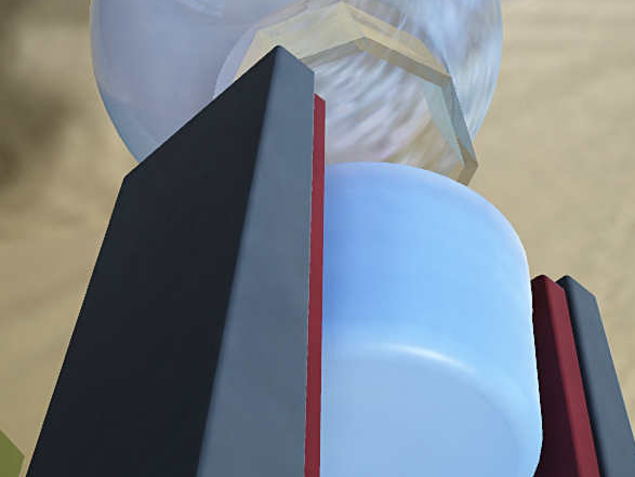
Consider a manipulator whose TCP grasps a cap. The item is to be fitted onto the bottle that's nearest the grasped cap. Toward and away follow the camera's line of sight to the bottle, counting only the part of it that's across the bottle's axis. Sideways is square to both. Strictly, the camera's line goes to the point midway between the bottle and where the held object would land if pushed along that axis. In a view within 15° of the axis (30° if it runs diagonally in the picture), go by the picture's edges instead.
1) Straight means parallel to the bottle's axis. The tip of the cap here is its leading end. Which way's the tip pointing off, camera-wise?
Toward the camera.
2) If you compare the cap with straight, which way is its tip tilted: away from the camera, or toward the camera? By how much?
Toward the camera, 18 degrees
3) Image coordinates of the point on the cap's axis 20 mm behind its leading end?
[364, 438]
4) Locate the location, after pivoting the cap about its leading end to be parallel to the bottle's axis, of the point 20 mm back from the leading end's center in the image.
[402, 367]
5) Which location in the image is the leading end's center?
[367, 276]
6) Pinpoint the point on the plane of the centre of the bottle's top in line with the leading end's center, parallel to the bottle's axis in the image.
[354, 242]
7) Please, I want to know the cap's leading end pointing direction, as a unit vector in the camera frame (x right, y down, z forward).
[0.04, -0.62, 0.78]
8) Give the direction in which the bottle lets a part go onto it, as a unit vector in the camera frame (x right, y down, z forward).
[-0.12, -0.27, 0.95]
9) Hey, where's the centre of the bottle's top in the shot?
[354, 161]
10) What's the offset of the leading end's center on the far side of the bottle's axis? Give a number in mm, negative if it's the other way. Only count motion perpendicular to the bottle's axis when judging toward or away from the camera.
8.5
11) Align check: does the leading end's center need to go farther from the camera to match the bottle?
no
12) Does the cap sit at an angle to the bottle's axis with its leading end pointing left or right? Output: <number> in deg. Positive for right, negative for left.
16
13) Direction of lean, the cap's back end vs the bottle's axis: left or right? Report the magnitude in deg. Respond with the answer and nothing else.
left, 16°
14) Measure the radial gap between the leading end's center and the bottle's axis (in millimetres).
9.1 mm
